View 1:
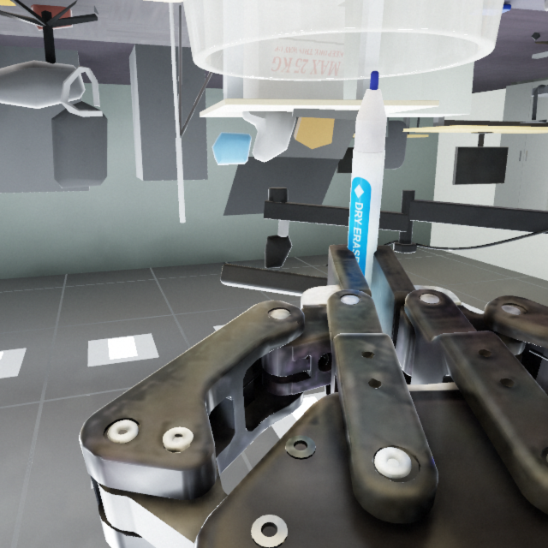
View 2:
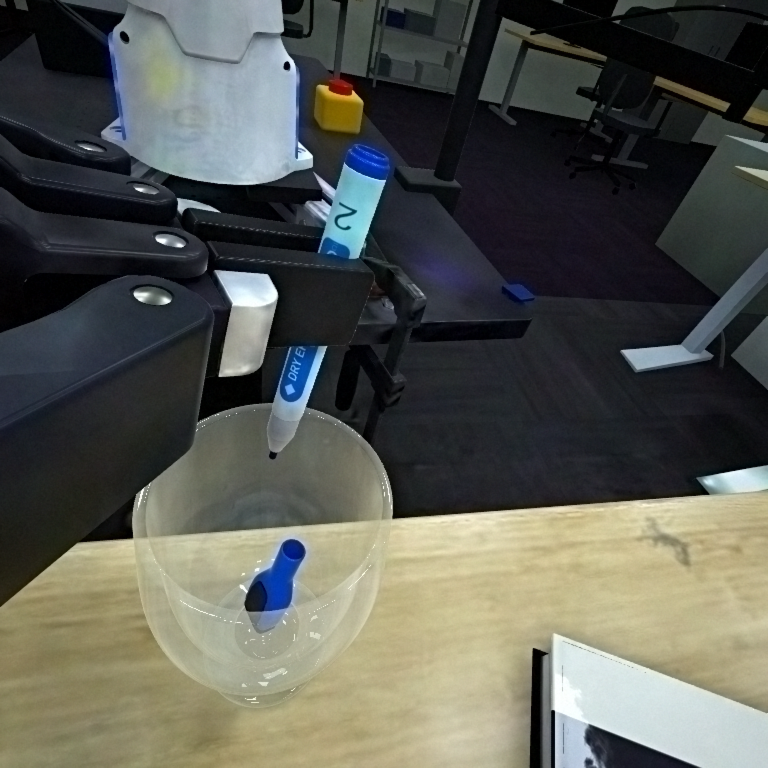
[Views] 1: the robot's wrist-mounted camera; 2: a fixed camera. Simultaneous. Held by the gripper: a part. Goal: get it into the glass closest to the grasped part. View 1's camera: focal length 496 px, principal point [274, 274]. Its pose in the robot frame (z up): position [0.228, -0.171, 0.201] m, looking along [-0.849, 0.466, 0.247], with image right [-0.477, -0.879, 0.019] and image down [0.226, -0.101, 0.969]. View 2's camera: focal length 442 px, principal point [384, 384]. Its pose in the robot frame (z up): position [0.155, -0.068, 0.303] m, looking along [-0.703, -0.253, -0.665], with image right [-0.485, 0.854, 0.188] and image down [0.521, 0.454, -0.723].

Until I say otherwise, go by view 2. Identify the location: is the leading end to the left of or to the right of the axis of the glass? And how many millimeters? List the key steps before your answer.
Leading end at [272, 458], glass at [272, 491]
Gap along the axis ≈ 1.7 mm
Pushed straight in, it lands at [271, 461]
Its miss has a component of 1.3 px to the left
Scale that way ≈ 3.17 px/mm
Offset = 1.3 / 3.17 = 0.4 mm
So: 0.4 mm left
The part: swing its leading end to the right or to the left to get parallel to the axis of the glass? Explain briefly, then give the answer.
Leading end at [272, 458]
50 mm back along its center line: [311, 335]
If it were straight, that would be at [275, 339]
The difference has a component of 36.4 px to the right
At about 3.88 px/mm, that's 36.4 / 3.88 = 9.4 mm
Its back end leans asin(9.4 / 50) = 11° that way, so its leading end points to the left
So: Right
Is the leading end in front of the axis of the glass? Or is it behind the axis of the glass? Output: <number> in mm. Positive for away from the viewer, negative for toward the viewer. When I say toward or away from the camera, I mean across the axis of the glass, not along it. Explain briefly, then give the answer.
View 2: leading end at [272, 458], glass at [272, 491]
View 1: leading end at [375, 70], glass at [338, 62]
Let g be the gap along the axis, d the offset away from view 2's camera, and s the offset to the right in view 2
s ≈ -0.4 mm
In view 2 it looks 10.8 mm out along the axis: 0.55 g + 0.84 d = 10.8
In view 1 it looks 2.5 mm out along the axis: 0.99 g + 0.07 d + 0.13 s = 2.5
Solving: g = 1.7 mm, d = 11.7 mm
So: 11.7
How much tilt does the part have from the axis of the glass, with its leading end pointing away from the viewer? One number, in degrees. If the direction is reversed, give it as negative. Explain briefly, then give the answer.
If it were straight, the part would be seen about 37° from end-on
It's seen about 42° from end-on
Its back end leans 42 - 37 = 5° away from the viewer, so its leading end points toward the viewer
So: -5
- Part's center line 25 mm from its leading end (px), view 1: [368, 159]
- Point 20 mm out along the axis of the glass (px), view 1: [337, 138]
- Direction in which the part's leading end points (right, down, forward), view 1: [-0.01, -0.90, -0.44]
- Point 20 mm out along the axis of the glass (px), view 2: [273, 452]
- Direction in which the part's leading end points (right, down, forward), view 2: [-0.36, 0.75, 0.56]
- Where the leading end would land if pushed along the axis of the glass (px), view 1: [375, 64]
